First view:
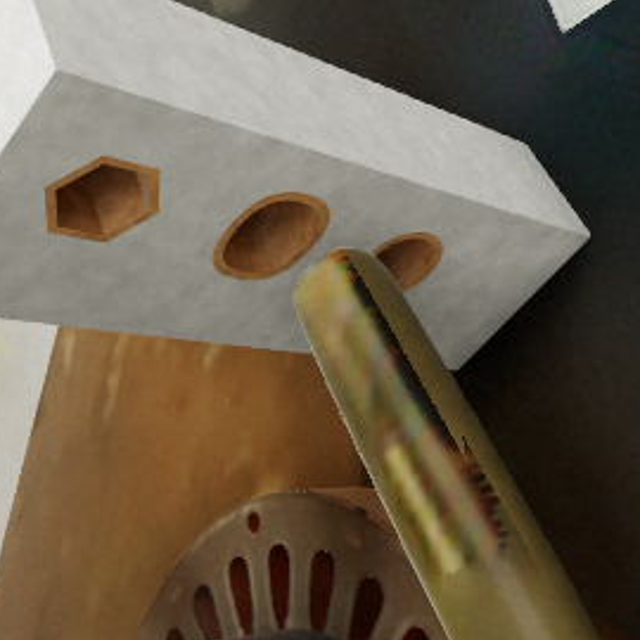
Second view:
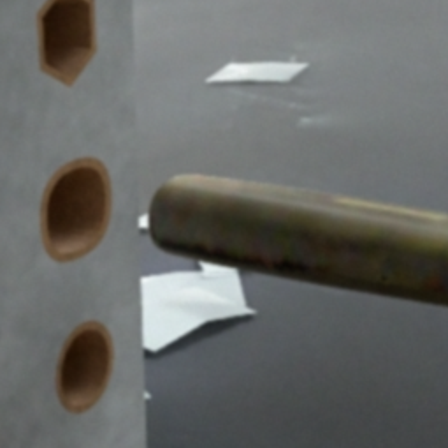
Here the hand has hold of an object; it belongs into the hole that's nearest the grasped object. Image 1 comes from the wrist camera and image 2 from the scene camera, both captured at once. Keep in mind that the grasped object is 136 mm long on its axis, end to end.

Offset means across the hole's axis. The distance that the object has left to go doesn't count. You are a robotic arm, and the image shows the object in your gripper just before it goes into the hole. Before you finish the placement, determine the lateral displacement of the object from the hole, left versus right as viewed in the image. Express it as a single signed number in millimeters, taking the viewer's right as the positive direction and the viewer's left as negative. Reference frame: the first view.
+5.0 mm
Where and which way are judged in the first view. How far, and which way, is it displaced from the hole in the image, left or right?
5.0 mm right
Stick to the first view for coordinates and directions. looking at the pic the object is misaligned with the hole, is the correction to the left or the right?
to the left
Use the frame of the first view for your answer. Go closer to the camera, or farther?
Farther.
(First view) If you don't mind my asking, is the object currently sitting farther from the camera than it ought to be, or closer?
closer
